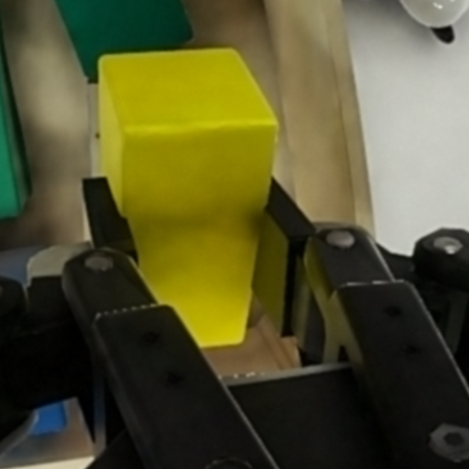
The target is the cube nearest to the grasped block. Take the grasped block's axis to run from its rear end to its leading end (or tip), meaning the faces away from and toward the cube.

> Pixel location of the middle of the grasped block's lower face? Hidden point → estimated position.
(164, 167)

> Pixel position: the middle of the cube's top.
(151, 142)

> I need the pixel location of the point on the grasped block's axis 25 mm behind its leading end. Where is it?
(184, 240)

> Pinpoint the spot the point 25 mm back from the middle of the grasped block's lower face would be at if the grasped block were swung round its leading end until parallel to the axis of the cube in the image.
(175, 187)

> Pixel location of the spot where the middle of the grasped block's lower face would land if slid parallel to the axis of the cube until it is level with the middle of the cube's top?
(158, 156)

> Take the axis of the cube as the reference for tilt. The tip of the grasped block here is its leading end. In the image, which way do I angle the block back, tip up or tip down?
Tip down

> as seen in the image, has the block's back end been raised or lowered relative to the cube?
it's been lowered.

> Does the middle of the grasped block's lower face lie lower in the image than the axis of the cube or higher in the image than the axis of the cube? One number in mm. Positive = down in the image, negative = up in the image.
3.5

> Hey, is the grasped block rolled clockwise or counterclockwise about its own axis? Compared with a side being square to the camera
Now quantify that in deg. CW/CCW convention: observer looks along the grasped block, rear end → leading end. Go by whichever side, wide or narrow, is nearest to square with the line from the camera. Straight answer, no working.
clockwise, 14.9 degrees

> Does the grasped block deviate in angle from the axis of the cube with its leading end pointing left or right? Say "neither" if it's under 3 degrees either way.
left

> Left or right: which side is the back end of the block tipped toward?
Right
